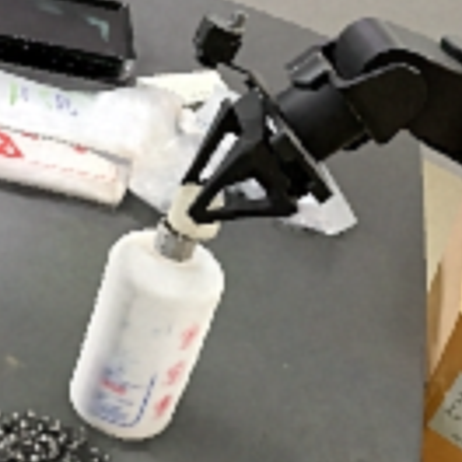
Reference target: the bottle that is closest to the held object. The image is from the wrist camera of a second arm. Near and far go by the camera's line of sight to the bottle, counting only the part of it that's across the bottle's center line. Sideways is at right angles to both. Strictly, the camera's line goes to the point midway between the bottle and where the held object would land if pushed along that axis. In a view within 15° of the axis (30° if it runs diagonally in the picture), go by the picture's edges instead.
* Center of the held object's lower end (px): (192, 224)
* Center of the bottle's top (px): (180, 227)
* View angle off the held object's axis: 60°
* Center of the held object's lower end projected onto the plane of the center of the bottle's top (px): (190, 228)

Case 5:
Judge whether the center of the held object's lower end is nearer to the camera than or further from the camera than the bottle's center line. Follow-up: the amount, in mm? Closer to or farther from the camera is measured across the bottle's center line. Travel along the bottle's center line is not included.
Can't tell exactly from this view: probably between 6.0 mm nearer and 18.0 mm further. I'd look again from closer, or from another side.
